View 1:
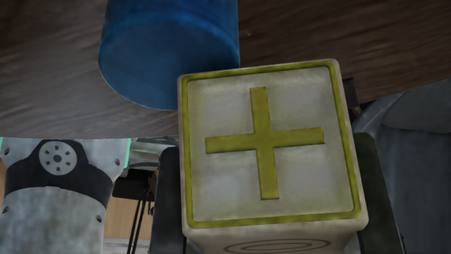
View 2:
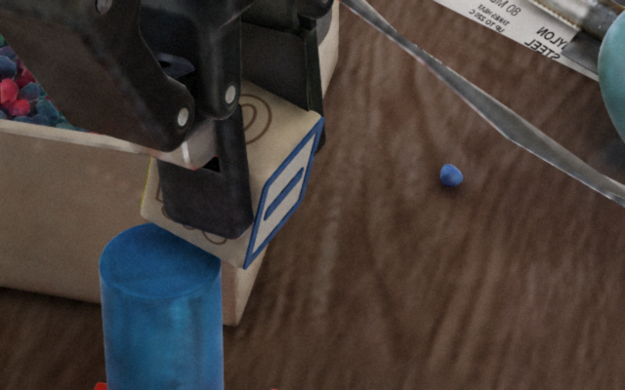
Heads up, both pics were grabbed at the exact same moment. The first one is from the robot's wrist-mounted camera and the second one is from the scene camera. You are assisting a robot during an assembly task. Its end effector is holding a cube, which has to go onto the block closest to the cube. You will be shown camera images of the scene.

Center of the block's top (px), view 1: (169, 71)
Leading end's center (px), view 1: (260, 101)
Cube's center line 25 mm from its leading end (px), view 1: (269, 220)
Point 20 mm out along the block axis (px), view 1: (164, 155)
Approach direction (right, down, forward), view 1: [-0.02, -0.83, 0.55]
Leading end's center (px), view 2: (220, 209)
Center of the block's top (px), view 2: (159, 259)
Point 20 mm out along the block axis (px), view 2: (156, 197)
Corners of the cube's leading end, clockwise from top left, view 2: (198, 147), (305, 202), (243, 273), (134, 215)
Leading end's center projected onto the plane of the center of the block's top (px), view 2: (220, 225)
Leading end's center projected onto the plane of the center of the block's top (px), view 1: (258, 81)
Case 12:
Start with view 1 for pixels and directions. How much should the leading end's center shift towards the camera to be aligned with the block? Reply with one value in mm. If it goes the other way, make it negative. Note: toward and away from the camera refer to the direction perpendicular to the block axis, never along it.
+3.4
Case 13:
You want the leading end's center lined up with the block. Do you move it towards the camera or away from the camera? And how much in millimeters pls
Towards, 3.4 mm
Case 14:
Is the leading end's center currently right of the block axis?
Yes
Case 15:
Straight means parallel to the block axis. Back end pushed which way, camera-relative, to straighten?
Toward the camera.
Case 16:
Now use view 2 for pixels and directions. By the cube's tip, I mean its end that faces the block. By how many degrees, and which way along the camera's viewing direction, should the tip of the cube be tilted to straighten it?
5.3° toward the camera
